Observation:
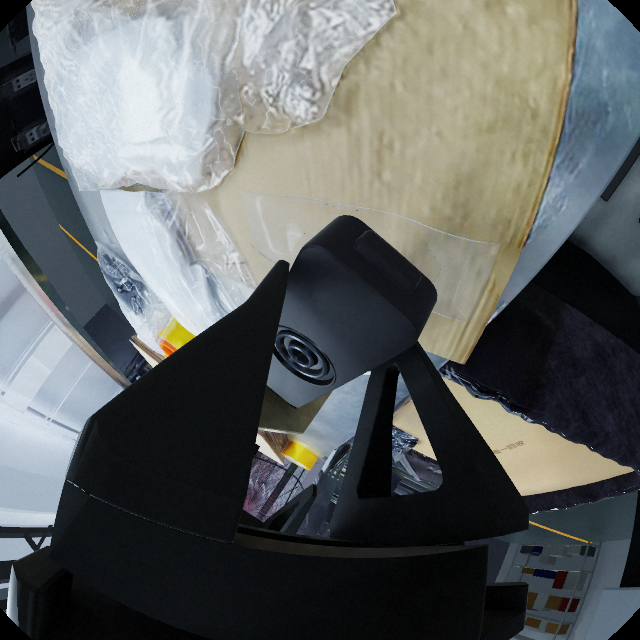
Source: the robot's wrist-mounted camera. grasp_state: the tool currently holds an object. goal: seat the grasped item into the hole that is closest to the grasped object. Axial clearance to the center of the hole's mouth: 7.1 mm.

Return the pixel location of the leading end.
(278, 376)
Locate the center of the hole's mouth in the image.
(278, 375)
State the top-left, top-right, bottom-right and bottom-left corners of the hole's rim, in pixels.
(262, 341), (314, 385), (296, 410), (241, 364)
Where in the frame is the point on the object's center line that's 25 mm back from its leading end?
(288, 366)
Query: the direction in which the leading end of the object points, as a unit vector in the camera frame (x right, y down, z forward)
[-0.36, 0.41, 0.84]
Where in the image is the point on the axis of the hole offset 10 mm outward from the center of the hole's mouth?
(282, 371)
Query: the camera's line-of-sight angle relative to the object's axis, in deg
19
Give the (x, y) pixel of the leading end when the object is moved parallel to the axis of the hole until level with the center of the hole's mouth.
(276, 378)
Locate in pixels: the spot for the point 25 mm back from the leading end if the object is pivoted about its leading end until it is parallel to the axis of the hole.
(288, 367)
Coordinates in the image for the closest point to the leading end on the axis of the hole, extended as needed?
(281, 372)
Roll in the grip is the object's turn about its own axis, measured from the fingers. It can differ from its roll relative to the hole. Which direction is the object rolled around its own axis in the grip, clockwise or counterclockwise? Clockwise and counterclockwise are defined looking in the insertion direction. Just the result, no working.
clockwise
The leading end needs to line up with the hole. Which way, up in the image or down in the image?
up
